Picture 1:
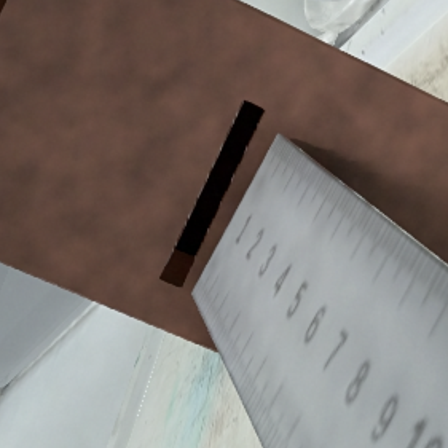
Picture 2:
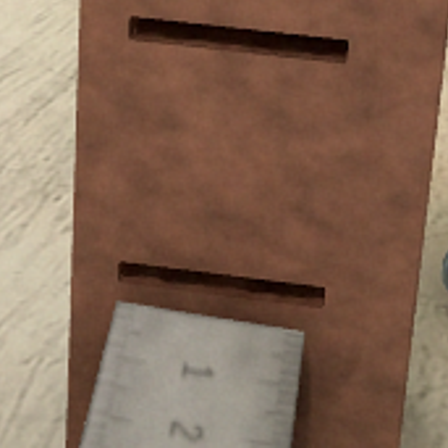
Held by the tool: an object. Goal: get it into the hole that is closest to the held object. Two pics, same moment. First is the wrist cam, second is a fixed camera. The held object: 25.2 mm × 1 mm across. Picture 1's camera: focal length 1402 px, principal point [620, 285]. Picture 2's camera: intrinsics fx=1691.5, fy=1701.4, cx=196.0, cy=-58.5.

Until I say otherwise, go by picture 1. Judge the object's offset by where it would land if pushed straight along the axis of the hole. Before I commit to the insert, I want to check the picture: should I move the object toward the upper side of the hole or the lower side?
Move it toward the upper side in the picture.

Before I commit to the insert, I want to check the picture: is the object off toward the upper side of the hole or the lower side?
It's off toward the lower side in the picture.

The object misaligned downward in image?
Yes

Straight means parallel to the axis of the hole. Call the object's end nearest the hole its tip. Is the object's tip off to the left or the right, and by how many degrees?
The left, 9°

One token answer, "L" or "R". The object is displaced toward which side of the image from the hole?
R

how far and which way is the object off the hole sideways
3.3 mm right

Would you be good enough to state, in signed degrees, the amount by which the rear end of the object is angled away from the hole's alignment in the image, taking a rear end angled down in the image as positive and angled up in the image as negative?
+4°

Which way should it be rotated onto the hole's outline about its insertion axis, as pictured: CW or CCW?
CCW

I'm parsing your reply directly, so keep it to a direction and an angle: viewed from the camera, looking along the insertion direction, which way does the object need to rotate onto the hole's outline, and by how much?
counterclockwise 3°

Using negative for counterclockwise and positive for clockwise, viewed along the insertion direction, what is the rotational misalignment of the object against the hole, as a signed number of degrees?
+3°
